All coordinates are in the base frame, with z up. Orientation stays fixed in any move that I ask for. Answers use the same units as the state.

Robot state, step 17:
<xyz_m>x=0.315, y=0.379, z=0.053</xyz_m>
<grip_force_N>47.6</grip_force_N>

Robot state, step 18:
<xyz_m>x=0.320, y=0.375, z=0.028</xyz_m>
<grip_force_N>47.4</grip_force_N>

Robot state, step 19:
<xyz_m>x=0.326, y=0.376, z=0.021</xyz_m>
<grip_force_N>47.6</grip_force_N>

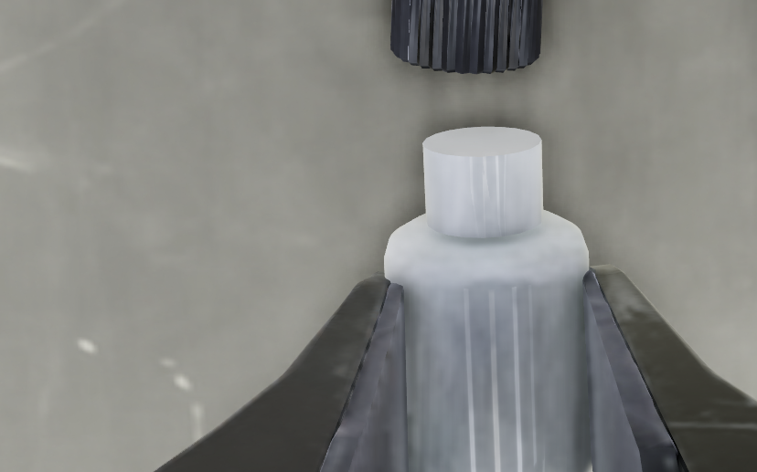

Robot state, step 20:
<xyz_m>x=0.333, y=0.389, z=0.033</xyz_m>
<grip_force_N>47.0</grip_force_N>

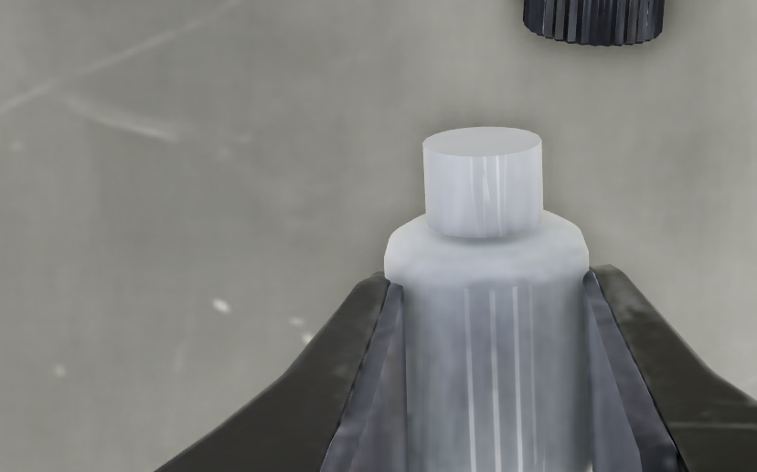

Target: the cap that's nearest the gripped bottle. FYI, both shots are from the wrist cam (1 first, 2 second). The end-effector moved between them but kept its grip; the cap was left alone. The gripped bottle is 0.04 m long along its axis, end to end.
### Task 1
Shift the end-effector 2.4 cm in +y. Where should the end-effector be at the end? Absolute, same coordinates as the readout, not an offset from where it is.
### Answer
x=0.333, y=0.413, z=0.033
